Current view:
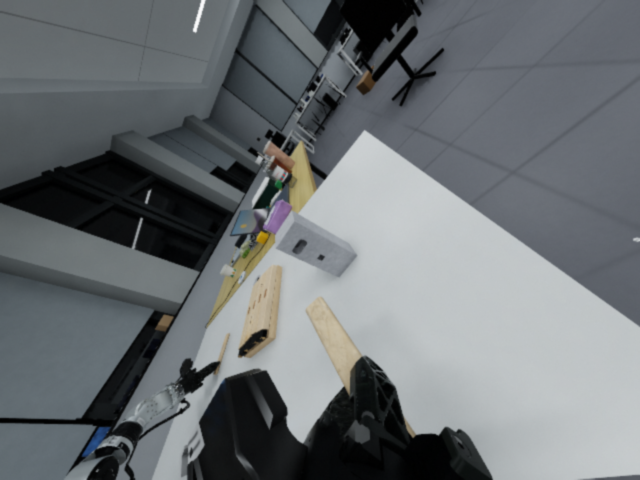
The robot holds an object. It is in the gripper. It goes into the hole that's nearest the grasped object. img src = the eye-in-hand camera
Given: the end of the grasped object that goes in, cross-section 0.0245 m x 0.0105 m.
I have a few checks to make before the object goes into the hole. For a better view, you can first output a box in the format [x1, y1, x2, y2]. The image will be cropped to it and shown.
[220, 200, 410, 390]
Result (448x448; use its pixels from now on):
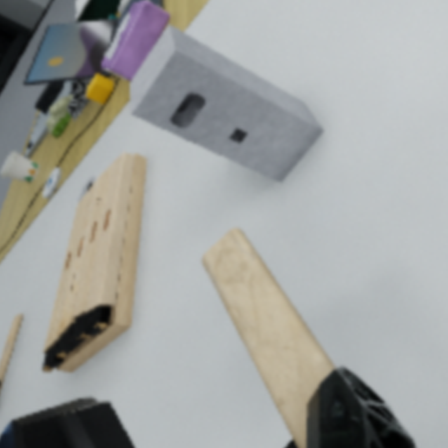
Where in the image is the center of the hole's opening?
(187, 111)
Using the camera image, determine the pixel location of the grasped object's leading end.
(222, 246)
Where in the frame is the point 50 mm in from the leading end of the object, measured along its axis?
(270, 327)
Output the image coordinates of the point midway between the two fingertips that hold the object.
(324, 406)
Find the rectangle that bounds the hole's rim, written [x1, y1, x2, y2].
[167, 90, 208, 130]
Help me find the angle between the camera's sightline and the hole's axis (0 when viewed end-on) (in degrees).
31 degrees
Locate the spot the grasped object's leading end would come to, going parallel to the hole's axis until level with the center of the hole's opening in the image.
(187, 111)
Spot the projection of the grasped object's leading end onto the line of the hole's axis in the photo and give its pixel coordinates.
(222, 245)
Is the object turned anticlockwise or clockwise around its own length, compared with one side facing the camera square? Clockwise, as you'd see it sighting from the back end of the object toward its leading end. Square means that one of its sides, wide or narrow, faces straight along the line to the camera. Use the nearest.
anticlockwise
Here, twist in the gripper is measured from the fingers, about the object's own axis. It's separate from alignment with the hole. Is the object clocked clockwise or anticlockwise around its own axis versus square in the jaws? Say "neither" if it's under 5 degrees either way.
clockwise
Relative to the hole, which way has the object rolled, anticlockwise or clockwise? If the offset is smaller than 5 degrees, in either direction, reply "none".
clockwise
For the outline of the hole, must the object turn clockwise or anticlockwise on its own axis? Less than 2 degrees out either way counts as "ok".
anticlockwise
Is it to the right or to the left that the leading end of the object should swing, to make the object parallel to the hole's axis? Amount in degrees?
right, 12 degrees
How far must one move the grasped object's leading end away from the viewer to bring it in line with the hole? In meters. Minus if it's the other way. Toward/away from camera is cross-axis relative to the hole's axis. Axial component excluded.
0.000
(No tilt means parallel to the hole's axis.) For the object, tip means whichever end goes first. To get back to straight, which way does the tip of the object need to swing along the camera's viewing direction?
Toward the camera
